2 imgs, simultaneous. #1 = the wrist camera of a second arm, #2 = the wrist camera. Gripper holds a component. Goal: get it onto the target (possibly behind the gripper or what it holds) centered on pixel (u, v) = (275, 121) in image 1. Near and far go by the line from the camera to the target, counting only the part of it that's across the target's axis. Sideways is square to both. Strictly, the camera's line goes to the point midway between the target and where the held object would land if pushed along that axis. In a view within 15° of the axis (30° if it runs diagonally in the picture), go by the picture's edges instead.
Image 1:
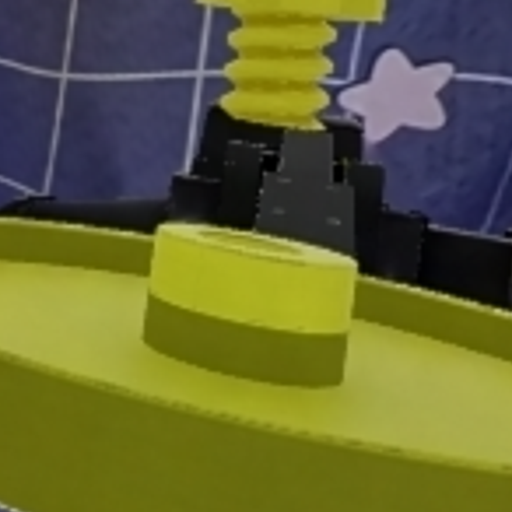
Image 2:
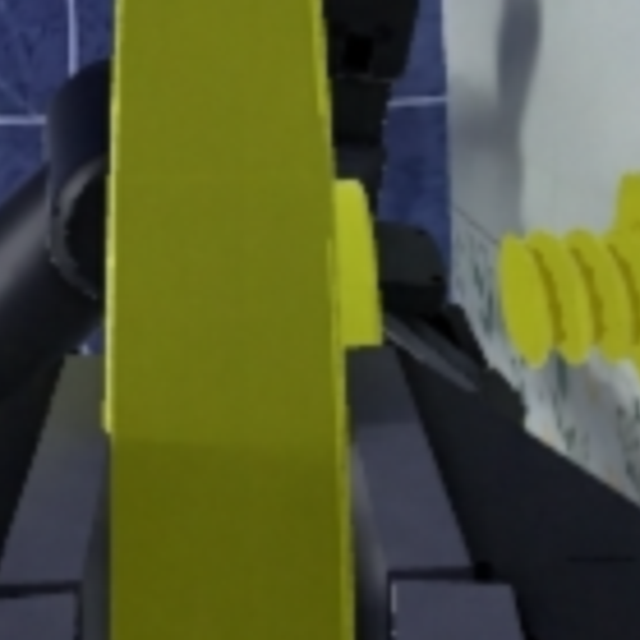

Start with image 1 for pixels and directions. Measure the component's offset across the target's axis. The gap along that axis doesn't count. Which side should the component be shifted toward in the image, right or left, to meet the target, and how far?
Right, 1.3 mm

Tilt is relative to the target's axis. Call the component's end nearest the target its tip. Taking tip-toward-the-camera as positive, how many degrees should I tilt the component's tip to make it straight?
3.5 degrees

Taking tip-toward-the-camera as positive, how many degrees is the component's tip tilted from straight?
-3.5 degrees

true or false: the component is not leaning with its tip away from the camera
false
